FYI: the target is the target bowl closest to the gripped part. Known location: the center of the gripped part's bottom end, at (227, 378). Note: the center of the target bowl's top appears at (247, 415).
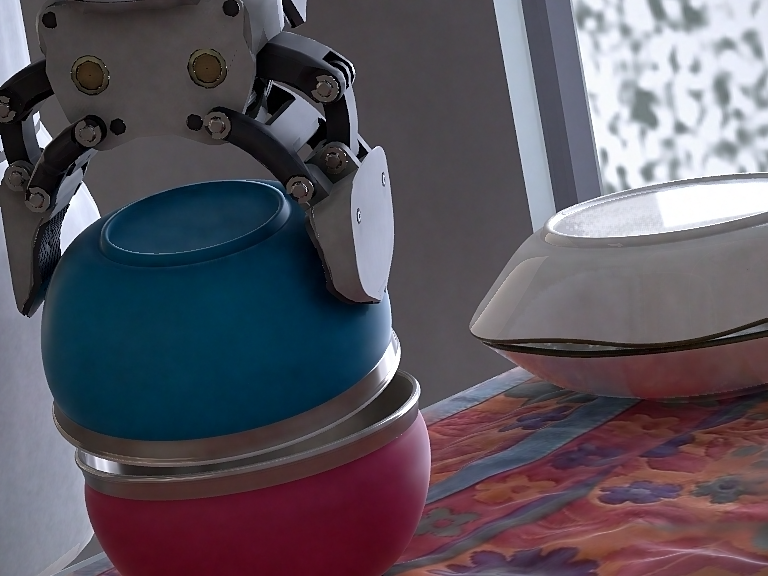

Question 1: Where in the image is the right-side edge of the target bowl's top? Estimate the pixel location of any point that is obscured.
(418, 379)
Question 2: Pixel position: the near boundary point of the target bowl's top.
(257, 464)
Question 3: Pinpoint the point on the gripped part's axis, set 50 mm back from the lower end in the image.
(199, 248)
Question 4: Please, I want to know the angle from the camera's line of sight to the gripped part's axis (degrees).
64 deg
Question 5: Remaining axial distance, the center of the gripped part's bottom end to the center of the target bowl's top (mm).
13.8 mm
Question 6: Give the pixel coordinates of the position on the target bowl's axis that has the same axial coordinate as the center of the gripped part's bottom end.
(239, 378)
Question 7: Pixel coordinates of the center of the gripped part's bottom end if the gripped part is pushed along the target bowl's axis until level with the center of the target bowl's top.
(234, 416)
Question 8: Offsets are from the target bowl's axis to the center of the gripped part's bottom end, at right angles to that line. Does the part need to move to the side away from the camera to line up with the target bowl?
No
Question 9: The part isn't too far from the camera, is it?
Yes, it is.
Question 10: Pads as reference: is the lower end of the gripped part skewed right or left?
right
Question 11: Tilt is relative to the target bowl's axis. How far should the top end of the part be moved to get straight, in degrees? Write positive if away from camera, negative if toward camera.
+12°
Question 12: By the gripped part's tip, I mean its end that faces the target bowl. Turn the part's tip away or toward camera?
toward
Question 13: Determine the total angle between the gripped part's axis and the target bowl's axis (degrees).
12 deg
